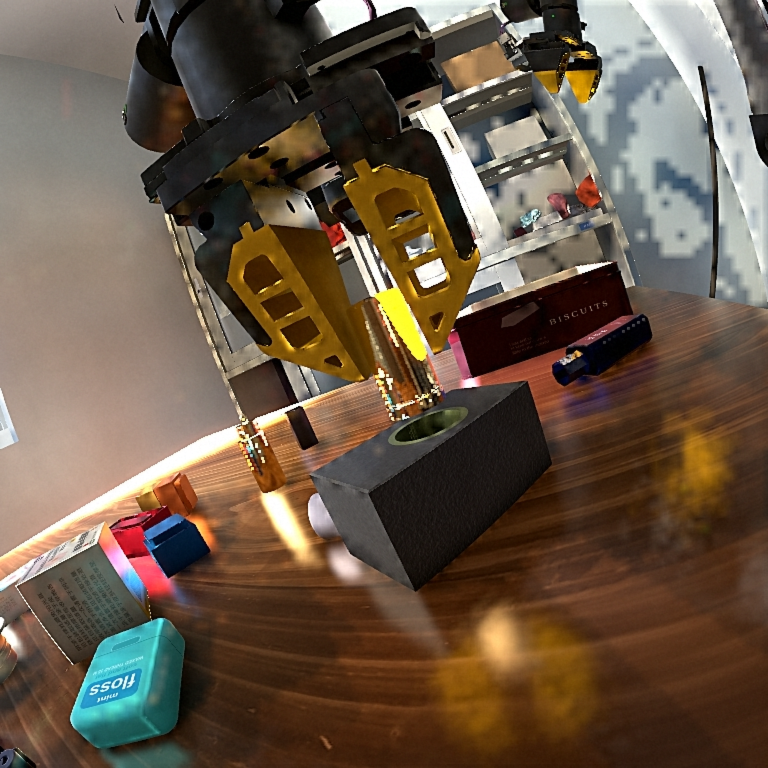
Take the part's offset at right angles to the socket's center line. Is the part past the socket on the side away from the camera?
No
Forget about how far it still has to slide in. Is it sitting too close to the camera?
Yes
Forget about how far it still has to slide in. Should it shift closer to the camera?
No
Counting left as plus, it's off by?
0.8 mm
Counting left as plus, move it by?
-0.8 mm
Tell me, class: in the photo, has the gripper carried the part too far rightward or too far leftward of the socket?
It has carried it too far leftward.
